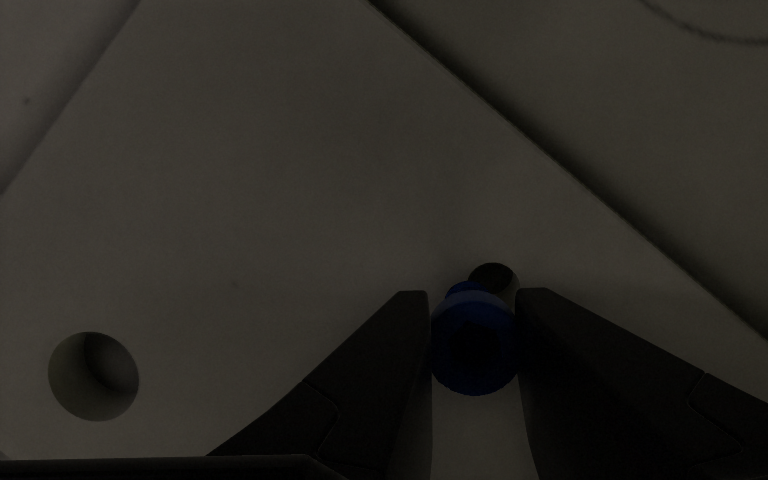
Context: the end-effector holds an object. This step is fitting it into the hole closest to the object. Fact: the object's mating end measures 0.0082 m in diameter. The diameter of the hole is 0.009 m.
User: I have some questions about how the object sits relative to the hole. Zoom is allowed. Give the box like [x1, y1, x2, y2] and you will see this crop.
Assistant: [380, 220, 540, 380]
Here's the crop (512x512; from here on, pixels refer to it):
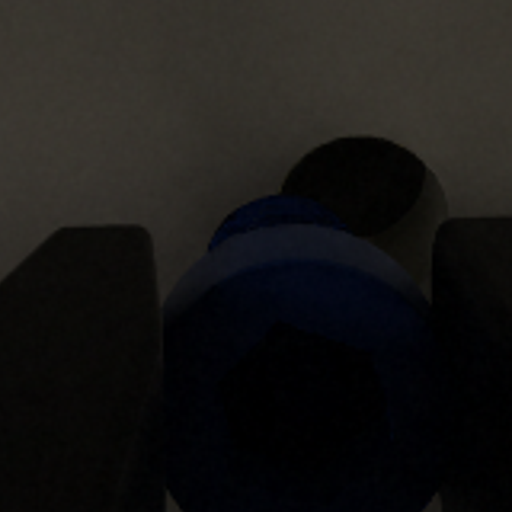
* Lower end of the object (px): (282, 269)
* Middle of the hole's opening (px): (360, 221)
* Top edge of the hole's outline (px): (362, 137)
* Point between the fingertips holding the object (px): (265, 340)
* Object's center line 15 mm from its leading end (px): (291, 338)
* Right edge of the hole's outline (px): (447, 223)
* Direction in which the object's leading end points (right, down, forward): [0.08, -0.13, 0.99]
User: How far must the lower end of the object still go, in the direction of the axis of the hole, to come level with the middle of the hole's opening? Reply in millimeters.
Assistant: Unclear when looking along the axis: about 0 to 4 mm. A look from the side would help.
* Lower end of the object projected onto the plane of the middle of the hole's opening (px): (282, 259)
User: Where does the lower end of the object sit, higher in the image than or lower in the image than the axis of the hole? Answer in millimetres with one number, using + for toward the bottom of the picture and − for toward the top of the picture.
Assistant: 2.2
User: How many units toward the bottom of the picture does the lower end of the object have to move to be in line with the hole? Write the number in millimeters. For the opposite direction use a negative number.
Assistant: -2.2
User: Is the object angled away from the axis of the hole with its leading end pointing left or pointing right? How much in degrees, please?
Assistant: 0.3° left
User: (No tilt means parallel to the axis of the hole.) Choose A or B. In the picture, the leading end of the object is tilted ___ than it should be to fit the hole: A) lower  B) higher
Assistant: A
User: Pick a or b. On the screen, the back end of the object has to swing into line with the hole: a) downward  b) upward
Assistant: a
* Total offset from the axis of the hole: 4.6 mm
